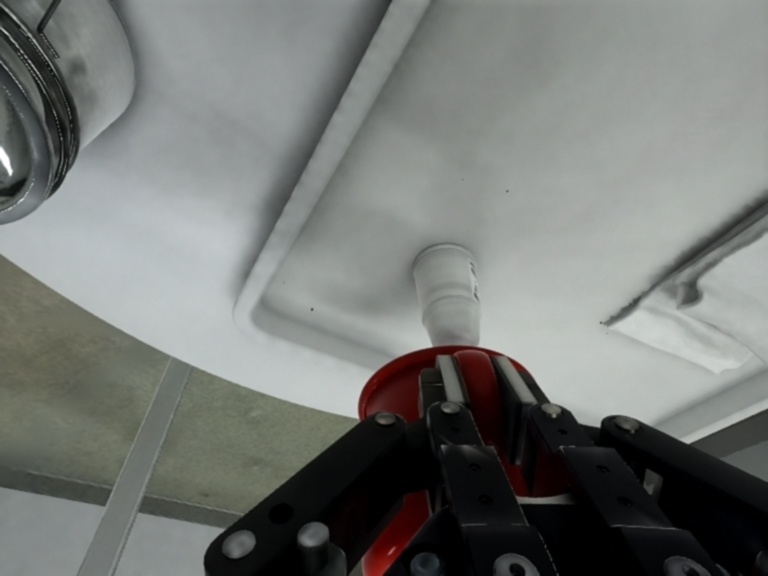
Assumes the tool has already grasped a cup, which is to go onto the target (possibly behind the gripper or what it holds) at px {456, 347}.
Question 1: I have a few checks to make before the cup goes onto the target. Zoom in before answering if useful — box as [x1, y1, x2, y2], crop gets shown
[290, 276, 590, 576]
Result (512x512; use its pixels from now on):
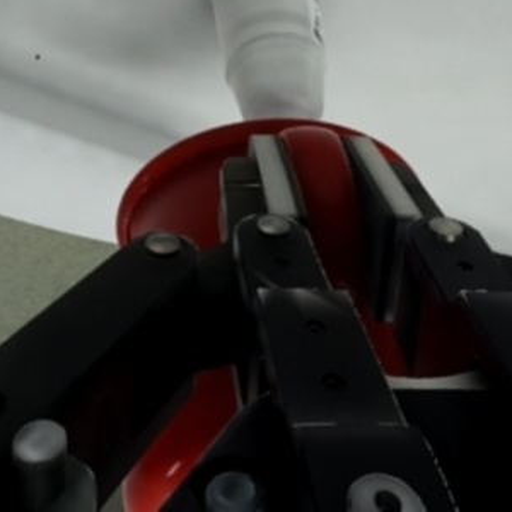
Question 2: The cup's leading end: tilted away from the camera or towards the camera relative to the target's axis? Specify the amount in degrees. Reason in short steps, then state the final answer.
If it were straight, the cup would be seen about 59° from end-on
It's seen about 53° from end-on
Its rear end leans 59 - 53 = 6° towards the camera, so its leading end points away from the camera
=> away, 6 degrees
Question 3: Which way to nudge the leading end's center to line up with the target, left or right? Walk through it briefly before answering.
Leading end at (268, 221), target at (284, 122)
Gap along the axis ≈ 41.1 mm
Pushed straight on, it lands at (256, 115)
Its miss has a component of 27.0 px left
Scale that way ≈ 2.94 px/mm
Offset = 27.0 / 2.94 = 9.2 mm
=> right
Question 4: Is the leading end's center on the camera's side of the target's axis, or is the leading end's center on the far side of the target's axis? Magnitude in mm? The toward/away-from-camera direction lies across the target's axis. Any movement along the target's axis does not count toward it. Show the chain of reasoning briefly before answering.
Leading end at (268, 221), target at (284, 122)
Gap along the axis ≈ 41.1 mm
Pushed straight on, it lands at (256, 115)
Its miss has a component of 10.8 px towards the camera
Scale that way ≈ 1.82 px/mm
Offset = 10.8 / 1.82 = 5.9 mm
=> camera's side, 5.9 mm
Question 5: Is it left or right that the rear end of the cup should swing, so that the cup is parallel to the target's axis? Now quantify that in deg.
left, 1 degree
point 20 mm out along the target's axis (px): (291, 171)
